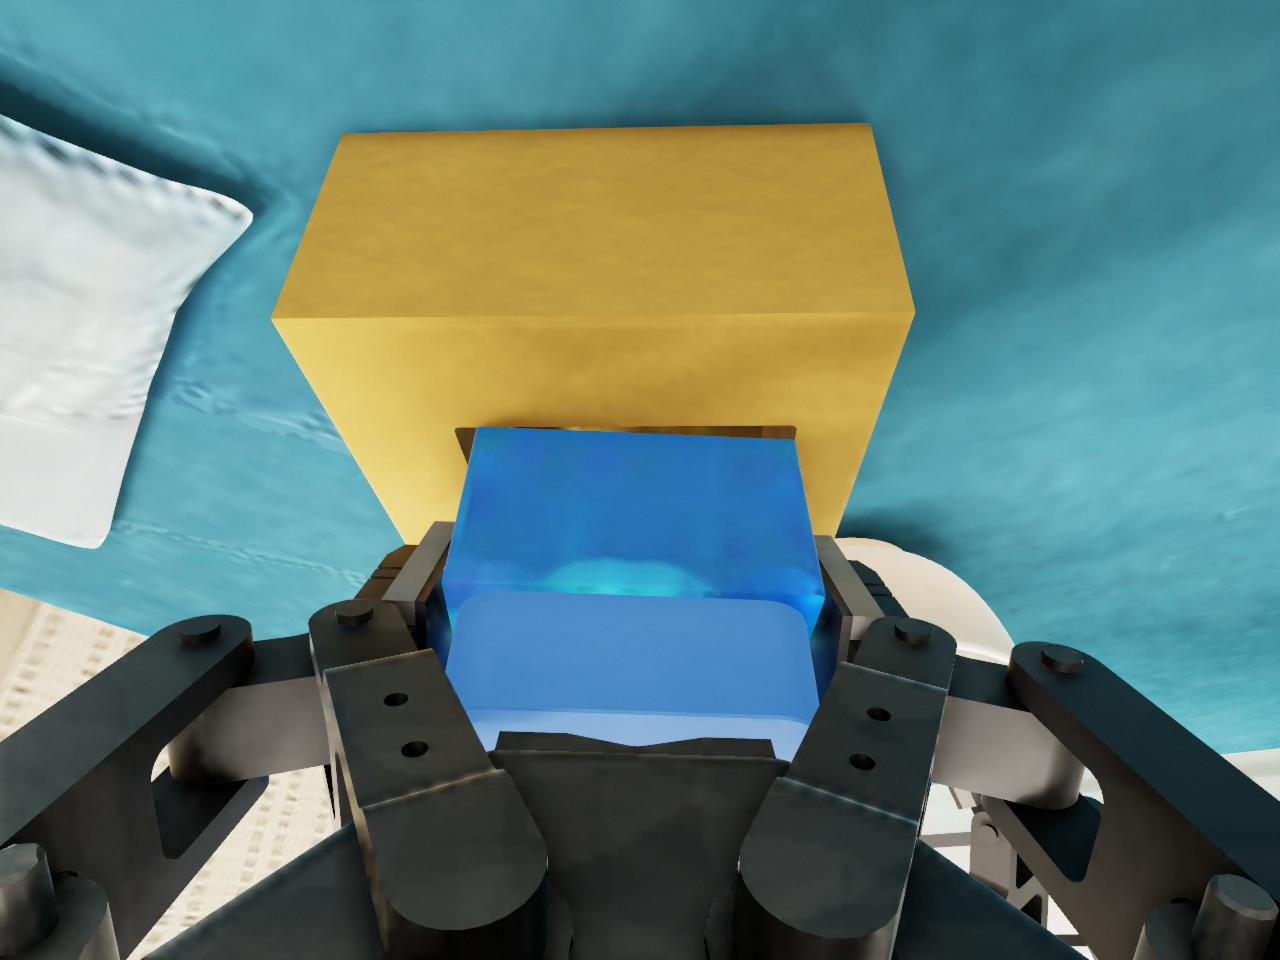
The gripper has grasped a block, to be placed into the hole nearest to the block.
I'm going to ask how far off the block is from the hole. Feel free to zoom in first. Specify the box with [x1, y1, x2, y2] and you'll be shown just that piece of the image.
[300, 220, 1040, 960]
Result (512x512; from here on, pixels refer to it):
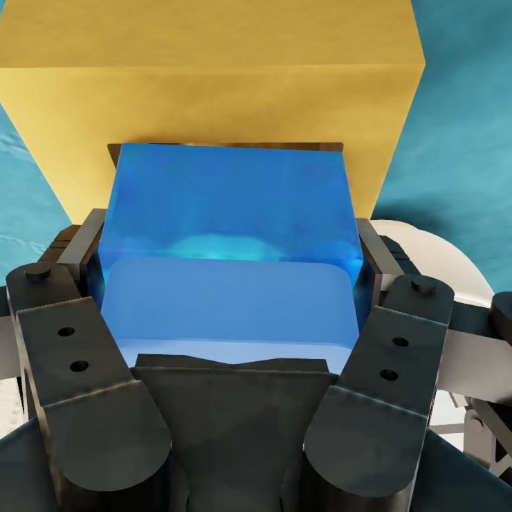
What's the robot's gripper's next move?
Tilt the block's rear end 11.0° to the far side, pivoting on its leading end. Twist it 4.6° counterclockwise, as seen from its rear end. Then slide it straight in.
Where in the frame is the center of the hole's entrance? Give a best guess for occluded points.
(229, 204)
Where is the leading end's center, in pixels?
(229, 219)
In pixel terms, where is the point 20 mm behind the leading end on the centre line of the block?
(227, 271)
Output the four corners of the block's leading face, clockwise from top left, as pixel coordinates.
(121, 142), (344, 152), (311, 278), (139, 272)
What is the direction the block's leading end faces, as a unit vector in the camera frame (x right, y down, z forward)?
[0.01, -0.72, 0.70]
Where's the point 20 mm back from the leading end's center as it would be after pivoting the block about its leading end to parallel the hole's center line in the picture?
(227, 277)
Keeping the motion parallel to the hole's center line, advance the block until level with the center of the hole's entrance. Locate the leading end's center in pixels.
(229, 202)
